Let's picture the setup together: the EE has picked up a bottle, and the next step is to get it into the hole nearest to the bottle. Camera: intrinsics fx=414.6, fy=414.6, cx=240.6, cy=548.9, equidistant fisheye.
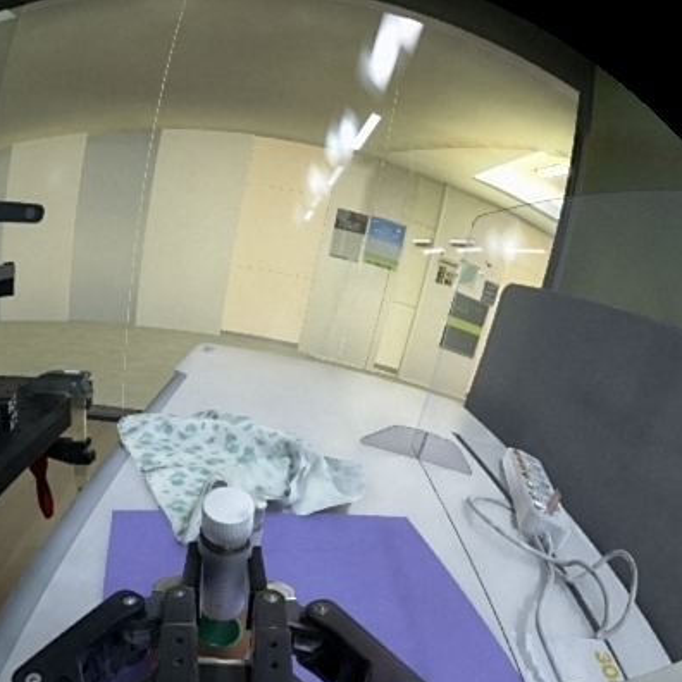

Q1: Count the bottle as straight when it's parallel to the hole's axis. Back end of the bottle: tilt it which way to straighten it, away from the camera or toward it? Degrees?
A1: Away from the camera, 13°
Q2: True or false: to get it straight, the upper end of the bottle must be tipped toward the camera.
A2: False
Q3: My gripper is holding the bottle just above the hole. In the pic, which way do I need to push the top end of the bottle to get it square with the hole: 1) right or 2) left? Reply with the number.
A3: 1
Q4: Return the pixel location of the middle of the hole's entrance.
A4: [217, 628]
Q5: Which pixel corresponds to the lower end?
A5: [221, 604]
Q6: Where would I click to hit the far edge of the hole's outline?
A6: [220, 612]
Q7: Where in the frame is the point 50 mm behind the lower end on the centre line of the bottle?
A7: [225, 547]
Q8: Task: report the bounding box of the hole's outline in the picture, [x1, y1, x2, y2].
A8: [194, 611, 240, 646]
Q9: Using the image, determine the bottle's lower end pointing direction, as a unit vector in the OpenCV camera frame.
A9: [-0.07, 0.62, 0.78]
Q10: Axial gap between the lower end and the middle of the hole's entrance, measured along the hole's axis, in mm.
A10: 20 mm
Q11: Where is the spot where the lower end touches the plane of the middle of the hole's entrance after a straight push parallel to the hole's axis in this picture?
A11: [217, 627]
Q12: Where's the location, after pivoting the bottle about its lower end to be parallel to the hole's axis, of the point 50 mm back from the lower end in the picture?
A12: [235, 531]
